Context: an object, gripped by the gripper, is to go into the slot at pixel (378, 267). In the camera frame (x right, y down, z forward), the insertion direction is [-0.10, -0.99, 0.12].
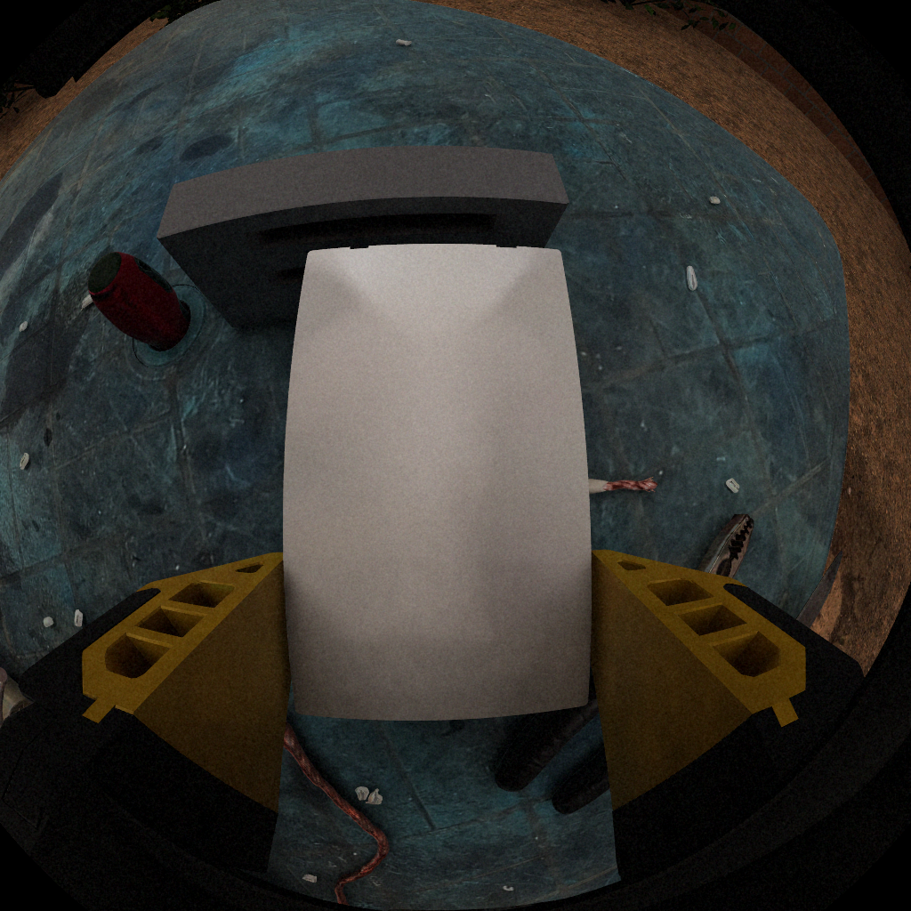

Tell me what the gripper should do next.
Swing the object's back end 5 degrees right and 3 degrees to the far side, pivoting on its leading end. Turn it 5 degrees clockwise, as seen from its back end. Move the object 17.5 mm left and 25.2 mm to the far side. Then slide it straight in.
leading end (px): [433, 250]
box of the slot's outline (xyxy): [275, 256, 483, 284]
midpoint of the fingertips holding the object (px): [437, 571]
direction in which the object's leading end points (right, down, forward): [-0.03, -0.99, 0.17]
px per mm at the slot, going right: 2.8
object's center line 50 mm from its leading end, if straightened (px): [451, 420]
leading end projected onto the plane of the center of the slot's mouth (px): [430, 217]
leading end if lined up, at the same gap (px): [379, 297]
